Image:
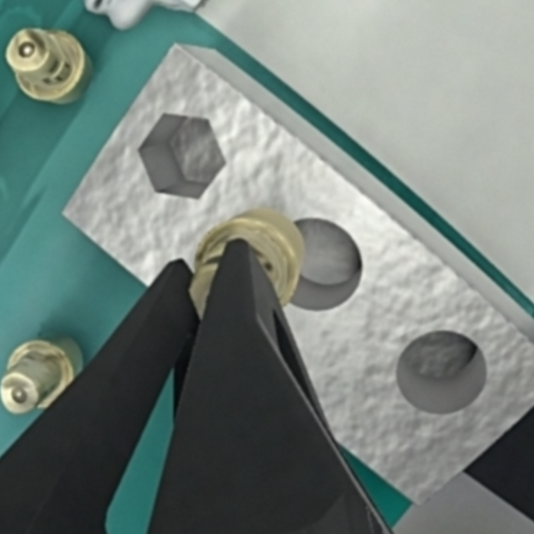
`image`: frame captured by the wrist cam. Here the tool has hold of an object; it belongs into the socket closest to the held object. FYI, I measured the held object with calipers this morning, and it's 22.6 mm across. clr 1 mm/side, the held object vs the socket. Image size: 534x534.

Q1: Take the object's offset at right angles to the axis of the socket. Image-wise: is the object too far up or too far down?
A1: Too far up

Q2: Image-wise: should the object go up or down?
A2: Down

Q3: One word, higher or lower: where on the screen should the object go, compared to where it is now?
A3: lower

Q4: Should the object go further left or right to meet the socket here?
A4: right

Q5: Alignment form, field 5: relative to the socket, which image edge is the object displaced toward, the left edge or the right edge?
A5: Left edge

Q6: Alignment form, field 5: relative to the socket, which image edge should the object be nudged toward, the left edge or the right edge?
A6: Right edge
